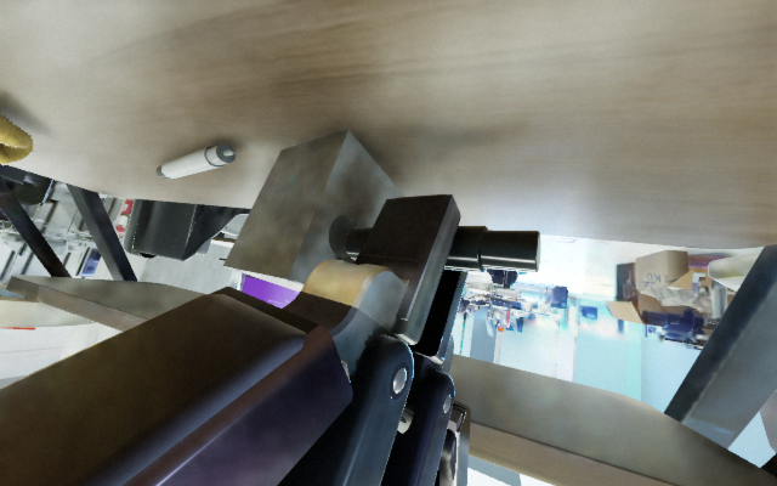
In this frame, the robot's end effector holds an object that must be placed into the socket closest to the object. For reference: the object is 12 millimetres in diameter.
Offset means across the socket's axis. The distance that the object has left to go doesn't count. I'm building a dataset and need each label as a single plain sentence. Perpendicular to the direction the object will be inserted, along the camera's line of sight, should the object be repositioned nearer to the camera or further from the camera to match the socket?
It should be repositioned further from the camera.
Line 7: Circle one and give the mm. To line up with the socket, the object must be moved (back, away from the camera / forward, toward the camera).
Back, away from the camera, 4 mm
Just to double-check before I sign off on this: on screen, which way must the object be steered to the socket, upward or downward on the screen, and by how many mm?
Upward, 3 mm
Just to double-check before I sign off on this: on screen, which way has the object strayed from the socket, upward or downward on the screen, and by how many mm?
Downward, 3 mm
